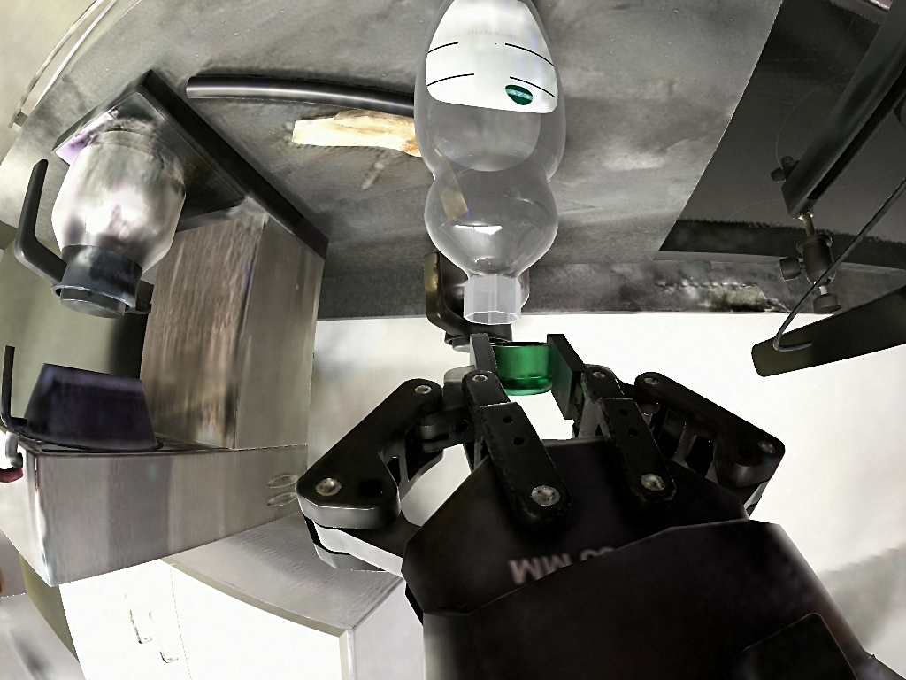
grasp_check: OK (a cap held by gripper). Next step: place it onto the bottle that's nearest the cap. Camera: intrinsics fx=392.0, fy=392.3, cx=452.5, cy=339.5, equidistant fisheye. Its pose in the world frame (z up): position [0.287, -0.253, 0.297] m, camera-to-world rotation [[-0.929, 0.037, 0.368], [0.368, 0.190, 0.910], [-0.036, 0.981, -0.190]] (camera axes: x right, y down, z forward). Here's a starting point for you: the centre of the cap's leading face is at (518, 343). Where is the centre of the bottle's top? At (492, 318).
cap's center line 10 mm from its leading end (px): (518, 366)
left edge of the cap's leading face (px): (483, 344)
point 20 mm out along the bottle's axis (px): (491, 363)
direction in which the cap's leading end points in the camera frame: [-0.02, -1.00, -0.05]
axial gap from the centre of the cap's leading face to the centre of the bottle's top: 11.2 mm
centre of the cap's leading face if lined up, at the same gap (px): (491, 343)
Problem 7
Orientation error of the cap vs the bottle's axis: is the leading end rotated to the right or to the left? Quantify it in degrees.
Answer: 1° left
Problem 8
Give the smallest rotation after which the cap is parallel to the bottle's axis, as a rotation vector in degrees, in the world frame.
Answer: [14, -2, 0]
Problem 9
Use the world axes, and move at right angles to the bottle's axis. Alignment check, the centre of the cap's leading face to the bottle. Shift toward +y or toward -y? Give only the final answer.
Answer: -y
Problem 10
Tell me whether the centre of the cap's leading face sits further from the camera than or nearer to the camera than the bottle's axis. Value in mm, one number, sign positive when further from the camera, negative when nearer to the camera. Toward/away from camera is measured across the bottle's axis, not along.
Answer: -0.1
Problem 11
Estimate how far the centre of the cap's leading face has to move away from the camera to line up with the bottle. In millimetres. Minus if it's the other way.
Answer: 0.1
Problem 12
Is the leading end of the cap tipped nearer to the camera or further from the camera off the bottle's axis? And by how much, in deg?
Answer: 14° nearer
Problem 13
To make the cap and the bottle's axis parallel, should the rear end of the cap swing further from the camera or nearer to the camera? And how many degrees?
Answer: 14° nearer
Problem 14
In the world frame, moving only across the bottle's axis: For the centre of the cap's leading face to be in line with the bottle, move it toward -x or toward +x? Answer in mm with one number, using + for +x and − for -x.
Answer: 11.2
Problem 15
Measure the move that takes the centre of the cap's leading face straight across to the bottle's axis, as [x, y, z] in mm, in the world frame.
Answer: [11.2, -2.7, 0.0]
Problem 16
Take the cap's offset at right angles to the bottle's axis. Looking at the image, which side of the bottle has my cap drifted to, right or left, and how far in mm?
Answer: Right, 11.5 mm
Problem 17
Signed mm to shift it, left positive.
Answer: 11.5 mm
